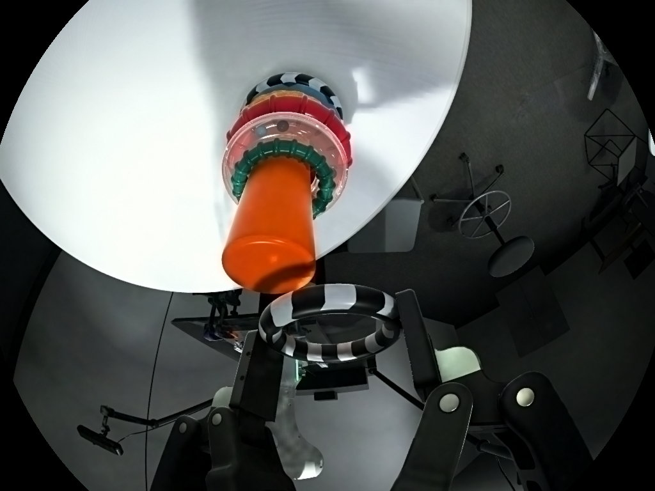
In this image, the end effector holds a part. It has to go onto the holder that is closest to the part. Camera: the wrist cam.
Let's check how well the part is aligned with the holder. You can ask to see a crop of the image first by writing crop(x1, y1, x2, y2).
crop(170, 170, 490, 490)
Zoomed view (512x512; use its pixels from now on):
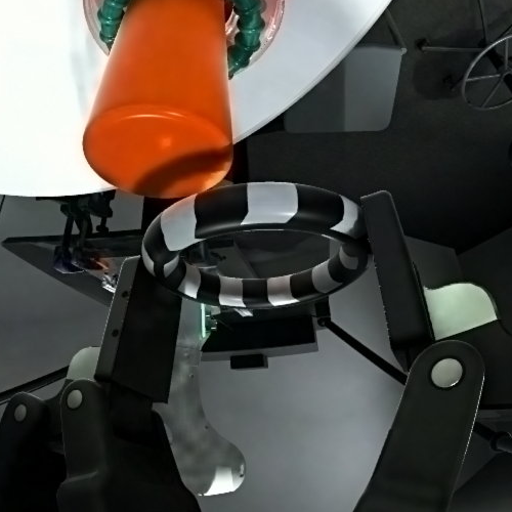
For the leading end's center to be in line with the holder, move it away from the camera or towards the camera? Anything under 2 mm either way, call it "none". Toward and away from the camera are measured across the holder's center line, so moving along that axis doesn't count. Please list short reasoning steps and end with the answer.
Leading end at (258, 242), holder at (156, 165)
Gap along the axis ≈ 16.6 mm
Pushed straight on, it lands at (253, 189)
Its miss has a component of 23.7 px away from the camera
Scale that way ≈ 1.98 px/mm
Offset = 23.7 / 1.98 = 12.0 mm
Answer: Towards
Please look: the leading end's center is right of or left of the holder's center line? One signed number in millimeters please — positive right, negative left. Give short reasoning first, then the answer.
Leading end at (258, 242), holder at (156, 165)
Gap along the axis ≈ 16.6 mm
Pushed straight on, it lands at (253, 189)
Its miss has a component of 98.0 px right
Scale that way ≈ 3.67 px/mm
Offset = 98.0 / 3.67 = 26.7 mm
Answer: 26.7
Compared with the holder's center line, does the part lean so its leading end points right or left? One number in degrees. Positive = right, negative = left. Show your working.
Leading end at (258, 242)
10 mm back along its center line: (260, 276)
If it were straight, that would be at (261, 277)
The difference has a component of 1.3 px left
At about 3.94 px/mm, that's 1.3 / 3.94 = 0.3 mm
Its tail end leans asin(0.3 / 10) = 2° that way, so its leading end points right
Answer: 2
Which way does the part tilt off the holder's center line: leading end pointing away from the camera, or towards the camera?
Away
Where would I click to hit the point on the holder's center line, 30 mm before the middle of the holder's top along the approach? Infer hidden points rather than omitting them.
(147, 276)
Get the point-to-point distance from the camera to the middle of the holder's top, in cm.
9.9 cm
